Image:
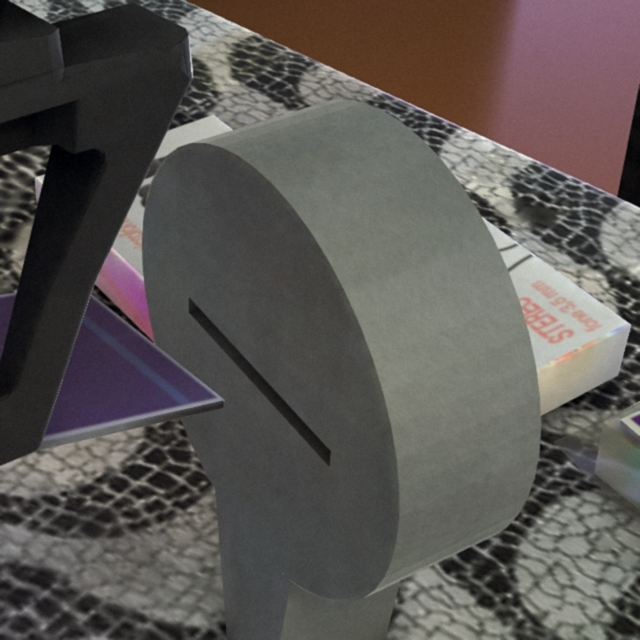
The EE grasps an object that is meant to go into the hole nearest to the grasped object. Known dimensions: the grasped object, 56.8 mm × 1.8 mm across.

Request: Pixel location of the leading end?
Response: [146, 341]

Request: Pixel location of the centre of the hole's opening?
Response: [255, 377]

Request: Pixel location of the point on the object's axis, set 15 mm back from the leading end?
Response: [78, 354]

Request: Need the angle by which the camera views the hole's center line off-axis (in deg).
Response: 66.0 degrees

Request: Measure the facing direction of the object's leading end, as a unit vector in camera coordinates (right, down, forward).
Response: [0.80, -0.16, 0.57]

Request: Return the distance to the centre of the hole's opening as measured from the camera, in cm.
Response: 36.1 cm

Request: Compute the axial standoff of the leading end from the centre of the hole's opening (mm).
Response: 32.4 mm

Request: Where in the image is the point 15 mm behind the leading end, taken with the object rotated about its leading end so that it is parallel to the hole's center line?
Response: [77, 366]

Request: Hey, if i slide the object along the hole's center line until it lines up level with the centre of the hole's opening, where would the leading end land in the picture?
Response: [285, 290]

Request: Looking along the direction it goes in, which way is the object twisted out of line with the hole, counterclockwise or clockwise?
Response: It's twisted 10.0° counterclockwise out of line.

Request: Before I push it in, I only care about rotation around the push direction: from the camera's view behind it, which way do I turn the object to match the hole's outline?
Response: Clockwise

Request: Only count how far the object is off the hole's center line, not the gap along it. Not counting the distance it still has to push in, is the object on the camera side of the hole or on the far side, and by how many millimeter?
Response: On the camera side, 29.5 mm.

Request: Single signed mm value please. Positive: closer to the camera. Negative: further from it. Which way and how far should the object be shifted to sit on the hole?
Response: -29.5

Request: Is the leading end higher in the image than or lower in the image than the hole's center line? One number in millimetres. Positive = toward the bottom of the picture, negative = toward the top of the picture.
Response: -15.1

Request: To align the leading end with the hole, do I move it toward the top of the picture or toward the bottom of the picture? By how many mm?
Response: Down, 15.1 mm

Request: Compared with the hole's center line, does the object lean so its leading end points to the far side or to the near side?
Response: Far side

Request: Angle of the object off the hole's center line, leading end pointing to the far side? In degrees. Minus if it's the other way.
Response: 8.6
